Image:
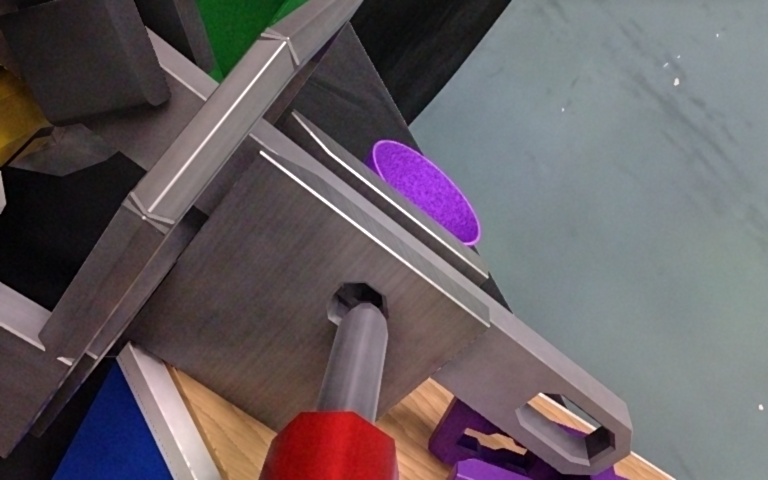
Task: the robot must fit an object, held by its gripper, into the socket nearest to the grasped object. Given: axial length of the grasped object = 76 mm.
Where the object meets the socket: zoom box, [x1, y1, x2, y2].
[250, 250, 460, 460]
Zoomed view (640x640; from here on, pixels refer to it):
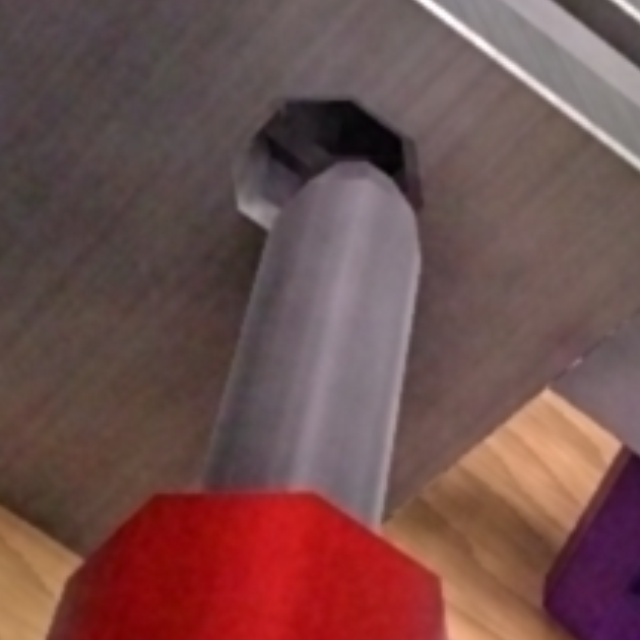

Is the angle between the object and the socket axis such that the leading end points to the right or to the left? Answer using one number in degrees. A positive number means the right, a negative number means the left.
-2

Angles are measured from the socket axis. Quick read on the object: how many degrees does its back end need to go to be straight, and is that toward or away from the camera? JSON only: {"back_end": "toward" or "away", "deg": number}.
{"back_end": "away", "deg": 2}

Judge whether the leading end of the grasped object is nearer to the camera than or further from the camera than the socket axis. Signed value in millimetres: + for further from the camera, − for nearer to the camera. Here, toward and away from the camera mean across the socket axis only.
-0.5

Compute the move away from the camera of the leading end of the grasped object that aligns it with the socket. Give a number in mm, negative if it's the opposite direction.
0.5

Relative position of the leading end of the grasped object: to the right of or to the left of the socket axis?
right
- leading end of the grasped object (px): (357,190)
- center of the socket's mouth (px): (326,175)
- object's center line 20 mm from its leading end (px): (307,421)
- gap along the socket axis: 1.3 mm
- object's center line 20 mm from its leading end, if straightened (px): (293,429)
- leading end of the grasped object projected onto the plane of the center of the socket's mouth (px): (361,177)
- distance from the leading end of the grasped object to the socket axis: 2.0 mm
